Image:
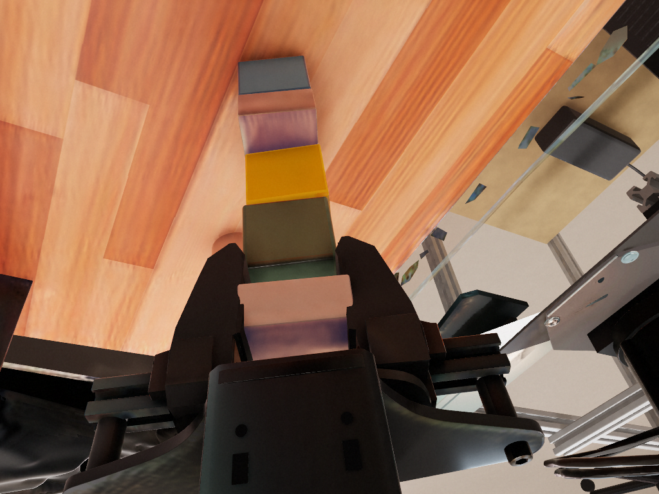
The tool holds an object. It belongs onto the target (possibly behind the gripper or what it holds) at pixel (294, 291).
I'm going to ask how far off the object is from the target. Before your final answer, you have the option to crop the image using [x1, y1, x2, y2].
[130, 110, 420, 400]
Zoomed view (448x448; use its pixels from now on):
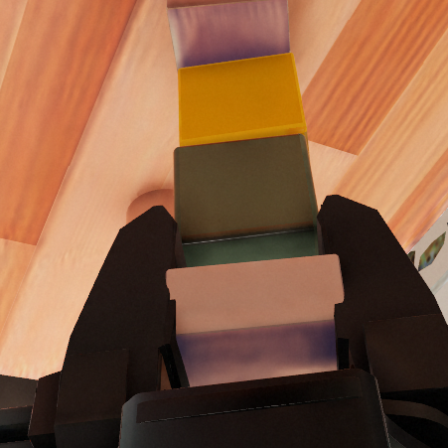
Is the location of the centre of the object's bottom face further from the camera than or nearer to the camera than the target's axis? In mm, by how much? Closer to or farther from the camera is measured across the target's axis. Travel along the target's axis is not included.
Nearer, 14.3 mm
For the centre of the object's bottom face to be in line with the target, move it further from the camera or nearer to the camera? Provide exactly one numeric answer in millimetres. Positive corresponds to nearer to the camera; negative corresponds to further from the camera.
-14.3
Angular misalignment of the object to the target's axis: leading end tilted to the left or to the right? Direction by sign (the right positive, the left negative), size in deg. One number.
1
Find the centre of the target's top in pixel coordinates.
(254, 279)
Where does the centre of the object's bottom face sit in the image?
(257, 310)
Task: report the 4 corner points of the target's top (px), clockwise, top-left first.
(173, 242), (322, 225), (325, 312), (193, 328)
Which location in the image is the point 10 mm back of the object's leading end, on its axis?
(260, 355)
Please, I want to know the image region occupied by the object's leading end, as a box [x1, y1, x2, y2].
[164, 250, 338, 363]
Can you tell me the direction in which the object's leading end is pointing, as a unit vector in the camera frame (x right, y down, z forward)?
[-0.10, -0.71, 0.69]
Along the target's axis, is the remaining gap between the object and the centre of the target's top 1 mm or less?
No
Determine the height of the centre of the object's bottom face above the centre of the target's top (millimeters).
18.8 mm
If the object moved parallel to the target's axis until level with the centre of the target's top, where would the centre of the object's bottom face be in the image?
(249, 235)
